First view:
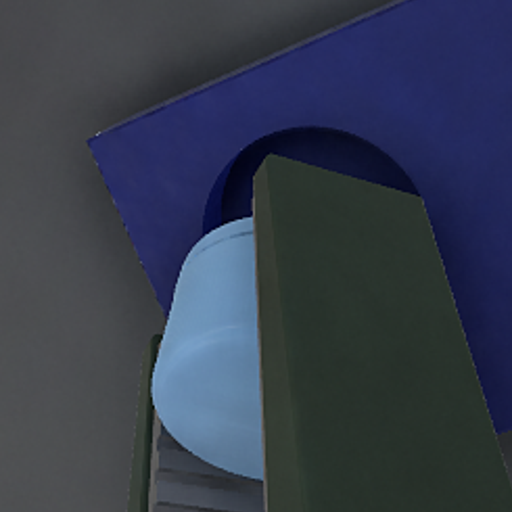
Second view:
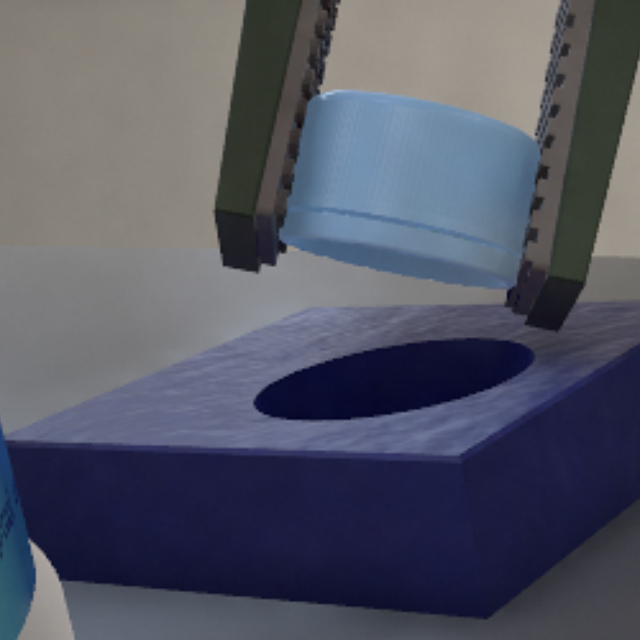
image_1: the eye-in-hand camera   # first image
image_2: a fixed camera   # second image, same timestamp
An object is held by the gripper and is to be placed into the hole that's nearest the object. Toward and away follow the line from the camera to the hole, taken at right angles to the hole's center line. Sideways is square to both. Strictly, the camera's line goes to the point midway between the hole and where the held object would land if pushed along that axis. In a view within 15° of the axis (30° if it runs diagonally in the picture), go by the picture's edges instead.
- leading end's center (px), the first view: (288, 294)
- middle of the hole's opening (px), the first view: (314, 241)
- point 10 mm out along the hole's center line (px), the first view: (303, 264)
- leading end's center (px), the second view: (398, 263)
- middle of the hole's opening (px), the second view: (394, 376)
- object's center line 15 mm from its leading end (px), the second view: (421, 150)
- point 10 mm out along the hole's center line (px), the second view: (381, 302)
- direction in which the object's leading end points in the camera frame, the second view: [-0.19, 0.98, -0.05]
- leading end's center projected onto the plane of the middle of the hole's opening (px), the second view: (417, 372)
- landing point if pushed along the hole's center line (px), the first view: (306, 257)
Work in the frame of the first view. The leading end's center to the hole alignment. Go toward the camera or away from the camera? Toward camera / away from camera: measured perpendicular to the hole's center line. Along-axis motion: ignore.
toward
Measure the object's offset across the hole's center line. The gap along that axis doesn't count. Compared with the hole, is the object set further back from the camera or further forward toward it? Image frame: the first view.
Further back
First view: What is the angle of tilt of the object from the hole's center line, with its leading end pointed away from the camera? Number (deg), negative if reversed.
-23
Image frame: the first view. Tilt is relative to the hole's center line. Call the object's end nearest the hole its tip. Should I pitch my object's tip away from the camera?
Yes.
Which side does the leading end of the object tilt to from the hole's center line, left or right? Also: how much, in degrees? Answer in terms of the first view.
left, 13 degrees
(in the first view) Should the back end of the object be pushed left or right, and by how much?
Left, 13°
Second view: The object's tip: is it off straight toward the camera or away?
Toward, by 16°.
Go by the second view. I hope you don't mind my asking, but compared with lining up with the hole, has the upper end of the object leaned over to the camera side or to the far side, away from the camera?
Far side
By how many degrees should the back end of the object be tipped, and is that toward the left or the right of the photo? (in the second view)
21°, toward the left.
